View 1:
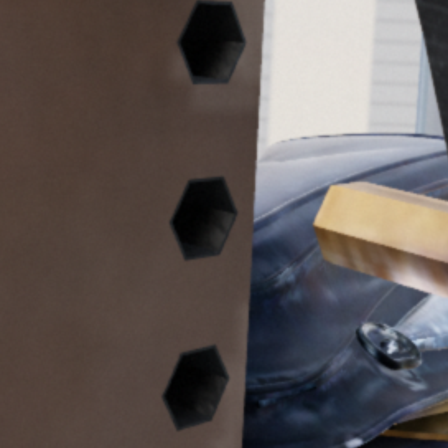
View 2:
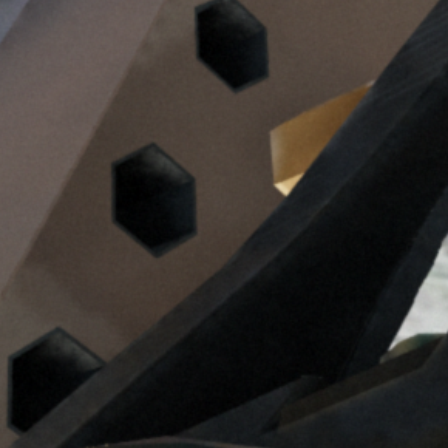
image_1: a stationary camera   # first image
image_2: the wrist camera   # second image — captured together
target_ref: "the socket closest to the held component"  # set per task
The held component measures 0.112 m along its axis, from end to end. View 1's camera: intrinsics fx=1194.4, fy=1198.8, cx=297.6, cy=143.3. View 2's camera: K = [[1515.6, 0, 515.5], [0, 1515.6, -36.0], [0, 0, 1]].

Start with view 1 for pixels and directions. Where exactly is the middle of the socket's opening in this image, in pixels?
(204, 218)

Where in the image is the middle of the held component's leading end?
(336, 219)

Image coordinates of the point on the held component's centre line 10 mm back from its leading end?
(399, 235)

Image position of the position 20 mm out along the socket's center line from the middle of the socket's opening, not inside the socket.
(310, 243)

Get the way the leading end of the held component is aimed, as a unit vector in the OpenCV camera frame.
[-0.73, -0.16, 0.66]

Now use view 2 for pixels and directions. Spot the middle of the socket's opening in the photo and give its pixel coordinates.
(155, 199)

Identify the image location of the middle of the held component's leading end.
(300, 168)

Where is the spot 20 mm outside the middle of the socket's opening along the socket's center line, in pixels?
(280, 148)

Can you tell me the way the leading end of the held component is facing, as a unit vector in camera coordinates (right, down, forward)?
[-0.77, 0.37, 0.52]

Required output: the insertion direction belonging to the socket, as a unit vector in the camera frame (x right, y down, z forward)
[-0.77, 0.35, 0.54]

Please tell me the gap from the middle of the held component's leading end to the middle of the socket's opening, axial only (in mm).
25

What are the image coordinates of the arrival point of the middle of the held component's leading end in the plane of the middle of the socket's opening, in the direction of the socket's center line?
(143, 230)

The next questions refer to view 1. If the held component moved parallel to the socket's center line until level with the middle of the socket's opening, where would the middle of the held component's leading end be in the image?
(203, 190)

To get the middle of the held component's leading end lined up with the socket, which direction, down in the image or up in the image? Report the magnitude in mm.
4 mm down

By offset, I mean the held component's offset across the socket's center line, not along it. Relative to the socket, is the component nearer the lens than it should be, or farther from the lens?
Nearer

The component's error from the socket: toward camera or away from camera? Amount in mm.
Toward camera, 1 mm.

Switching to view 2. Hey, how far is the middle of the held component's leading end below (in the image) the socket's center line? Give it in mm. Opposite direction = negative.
3

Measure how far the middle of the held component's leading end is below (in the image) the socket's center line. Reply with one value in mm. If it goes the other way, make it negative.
3
